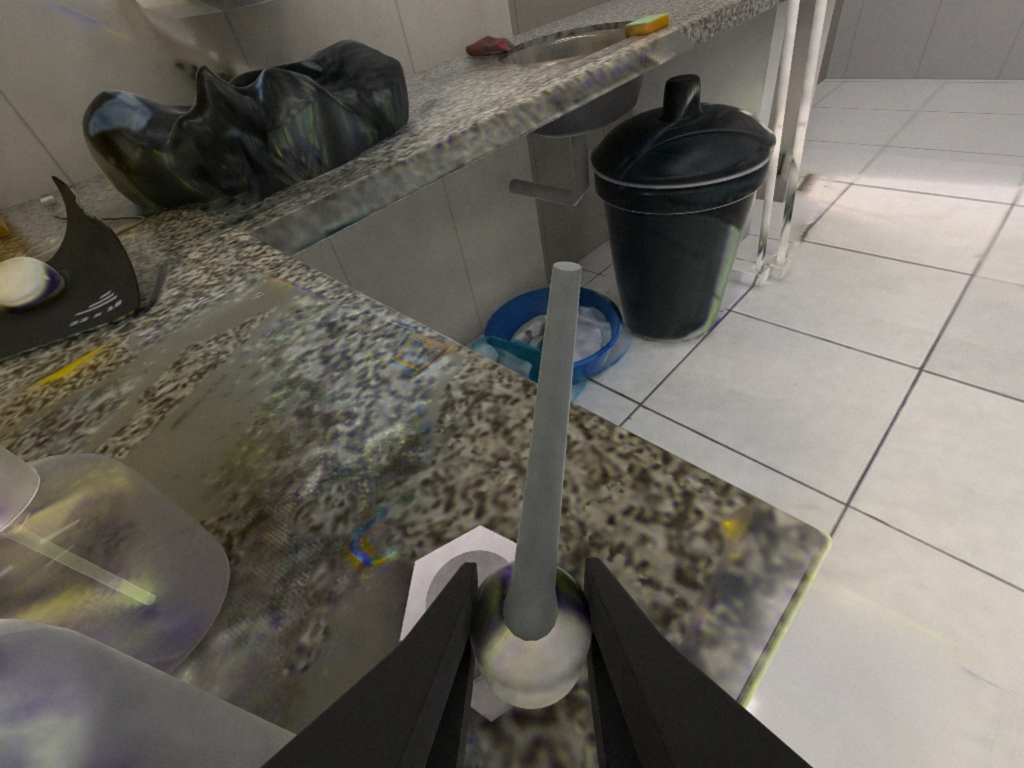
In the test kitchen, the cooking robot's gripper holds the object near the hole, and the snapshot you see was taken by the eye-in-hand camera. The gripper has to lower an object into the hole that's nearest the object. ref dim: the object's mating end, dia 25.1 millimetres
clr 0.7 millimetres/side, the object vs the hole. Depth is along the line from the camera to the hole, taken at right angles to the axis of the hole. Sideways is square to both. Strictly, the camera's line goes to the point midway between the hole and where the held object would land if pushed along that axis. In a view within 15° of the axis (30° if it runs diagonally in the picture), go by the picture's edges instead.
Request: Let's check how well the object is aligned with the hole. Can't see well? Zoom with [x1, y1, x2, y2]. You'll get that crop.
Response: [270, 228, 810, 768]
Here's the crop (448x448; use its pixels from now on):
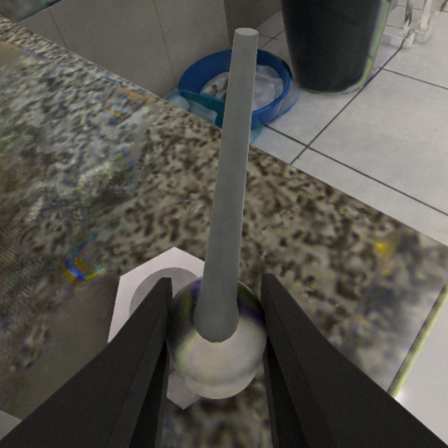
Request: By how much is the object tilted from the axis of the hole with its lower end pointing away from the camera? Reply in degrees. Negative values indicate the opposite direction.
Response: 7.6
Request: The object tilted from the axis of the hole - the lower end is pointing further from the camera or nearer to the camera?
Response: Further
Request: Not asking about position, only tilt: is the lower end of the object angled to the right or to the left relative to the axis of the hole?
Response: Left
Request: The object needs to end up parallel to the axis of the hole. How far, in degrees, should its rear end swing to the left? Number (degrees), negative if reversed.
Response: 5.2
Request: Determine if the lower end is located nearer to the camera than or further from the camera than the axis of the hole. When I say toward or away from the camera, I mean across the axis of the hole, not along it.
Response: Nearer
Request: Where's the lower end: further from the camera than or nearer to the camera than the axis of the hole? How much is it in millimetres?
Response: Nearer, 21.5 mm
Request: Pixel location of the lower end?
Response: (215, 344)
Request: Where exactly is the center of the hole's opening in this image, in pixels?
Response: (168, 305)
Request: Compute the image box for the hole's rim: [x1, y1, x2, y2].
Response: [129, 267, 208, 349]
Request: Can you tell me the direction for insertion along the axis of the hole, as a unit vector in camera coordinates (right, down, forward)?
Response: [0.17, 0.72, 0.68]
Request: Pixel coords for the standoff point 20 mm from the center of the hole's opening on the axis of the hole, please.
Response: (153, 276)
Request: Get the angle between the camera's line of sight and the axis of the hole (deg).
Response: 26.6 degrees
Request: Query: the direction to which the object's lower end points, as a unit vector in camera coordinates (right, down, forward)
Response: [0.03, 0.67, 0.74]
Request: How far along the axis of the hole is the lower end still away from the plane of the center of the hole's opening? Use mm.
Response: 9.0 mm
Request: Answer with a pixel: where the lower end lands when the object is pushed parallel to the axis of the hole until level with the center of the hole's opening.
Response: (220, 355)
